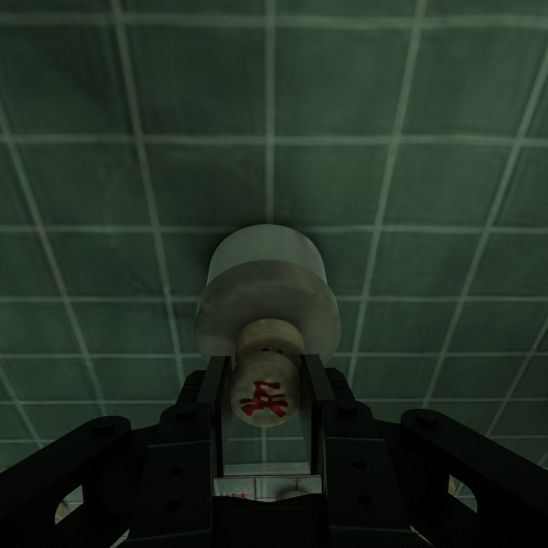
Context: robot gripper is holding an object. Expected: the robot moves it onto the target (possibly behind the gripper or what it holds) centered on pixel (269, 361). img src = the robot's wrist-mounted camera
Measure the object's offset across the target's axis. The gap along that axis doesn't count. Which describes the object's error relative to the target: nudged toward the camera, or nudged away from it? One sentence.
It's nudged away from the camera.

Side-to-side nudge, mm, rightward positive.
1.8 mm

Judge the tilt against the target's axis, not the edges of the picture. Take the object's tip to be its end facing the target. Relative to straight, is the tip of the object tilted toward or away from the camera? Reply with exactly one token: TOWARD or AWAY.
AWAY

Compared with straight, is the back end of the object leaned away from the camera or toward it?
Toward the camera
